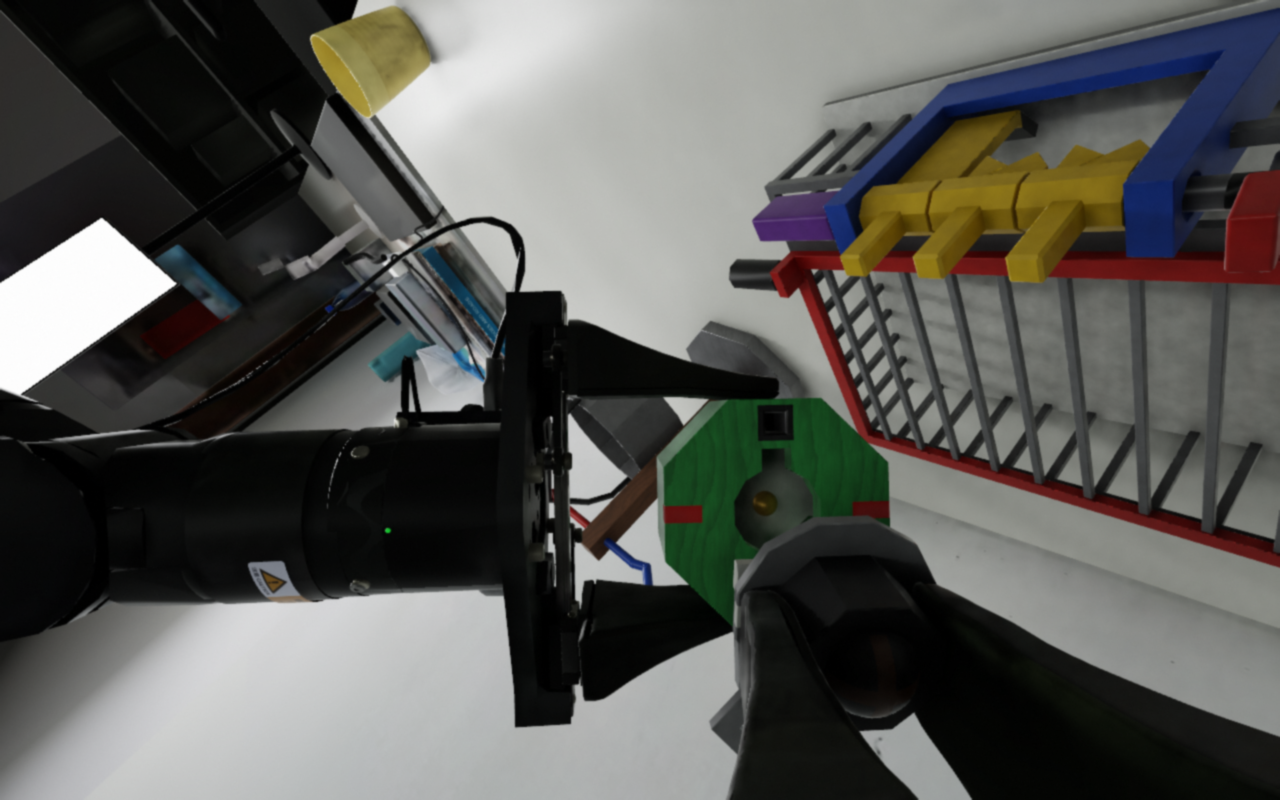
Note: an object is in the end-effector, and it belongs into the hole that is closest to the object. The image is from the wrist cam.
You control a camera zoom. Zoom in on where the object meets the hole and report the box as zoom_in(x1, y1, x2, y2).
zoom_in(550, 350, 980, 780)
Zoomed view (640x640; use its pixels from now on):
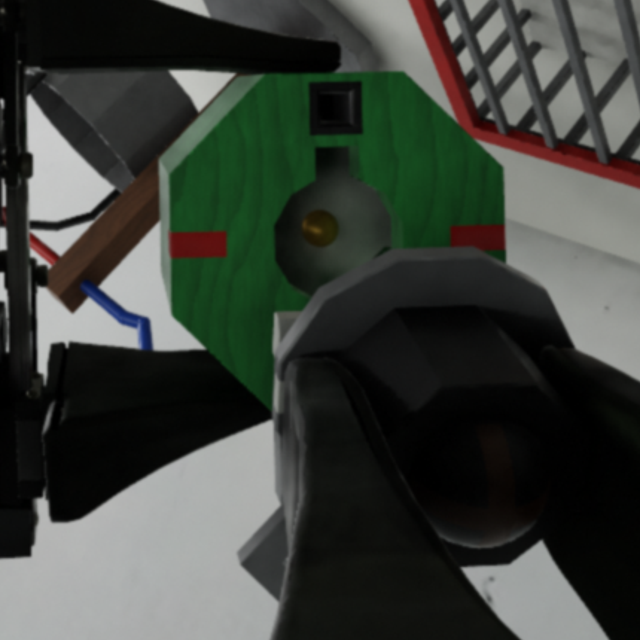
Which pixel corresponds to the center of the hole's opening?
(338, 242)
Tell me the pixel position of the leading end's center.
(386, 323)
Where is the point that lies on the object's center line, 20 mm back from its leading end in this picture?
(437, 411)
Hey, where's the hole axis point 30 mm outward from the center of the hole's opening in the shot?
(386, 274)
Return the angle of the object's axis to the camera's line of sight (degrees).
38
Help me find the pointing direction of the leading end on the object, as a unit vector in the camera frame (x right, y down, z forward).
[-0.05, -0.29, 0.95]
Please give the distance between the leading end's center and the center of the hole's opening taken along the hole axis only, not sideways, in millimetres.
38.2
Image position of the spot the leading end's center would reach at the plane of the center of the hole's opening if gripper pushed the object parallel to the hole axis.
(325, 271)
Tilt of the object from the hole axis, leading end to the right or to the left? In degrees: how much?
2° left
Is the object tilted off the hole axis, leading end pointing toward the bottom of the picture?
No
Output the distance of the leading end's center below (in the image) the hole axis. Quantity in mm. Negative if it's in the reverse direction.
5.7
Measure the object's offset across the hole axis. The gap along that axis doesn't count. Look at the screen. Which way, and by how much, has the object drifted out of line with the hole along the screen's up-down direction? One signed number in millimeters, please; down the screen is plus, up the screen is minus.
+5.7 mm
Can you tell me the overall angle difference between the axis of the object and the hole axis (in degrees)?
18
